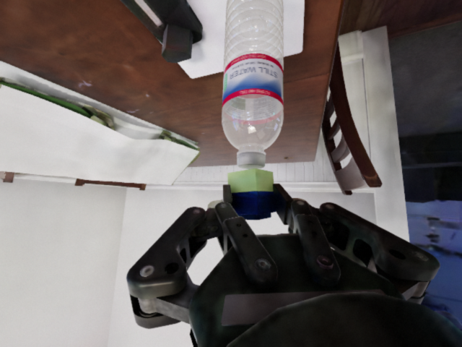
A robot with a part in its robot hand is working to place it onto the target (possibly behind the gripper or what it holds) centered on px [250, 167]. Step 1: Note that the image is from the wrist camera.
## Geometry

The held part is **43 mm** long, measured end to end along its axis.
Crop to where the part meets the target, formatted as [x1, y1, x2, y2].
[190, 150, 290, 250]
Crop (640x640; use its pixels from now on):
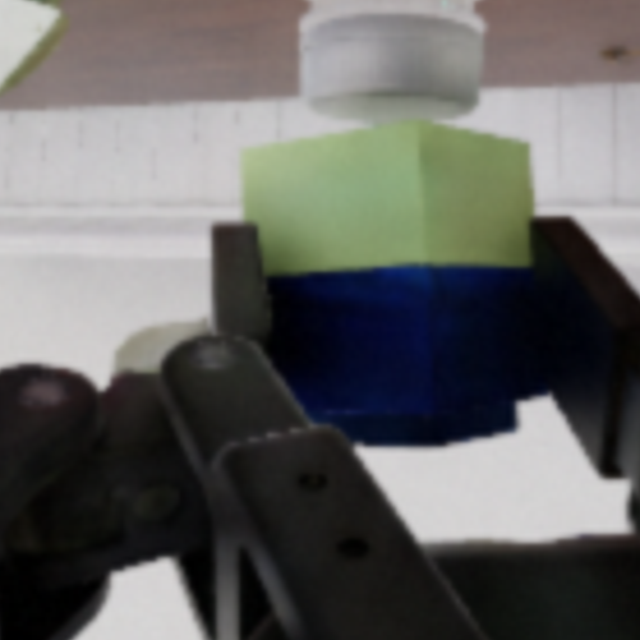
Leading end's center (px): [386, 145]
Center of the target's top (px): [389, 110]
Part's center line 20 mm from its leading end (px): [393, 277]
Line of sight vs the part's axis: 81 deg
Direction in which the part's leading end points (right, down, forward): [-0.04, -0.99, 0.15]
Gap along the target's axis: 0.6 cm
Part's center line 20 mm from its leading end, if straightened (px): [383, 277]
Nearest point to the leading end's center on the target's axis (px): [389, 149]
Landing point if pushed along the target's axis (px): [387, 104]
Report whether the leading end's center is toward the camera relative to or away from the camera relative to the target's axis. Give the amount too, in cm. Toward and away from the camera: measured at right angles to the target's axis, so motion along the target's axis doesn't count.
Unclear from this view: somewhere between 1.6 cm toward and 0.1 cm away. I'd look again from closer, or from another side.
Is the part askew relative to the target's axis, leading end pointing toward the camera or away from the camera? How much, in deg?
0 deg
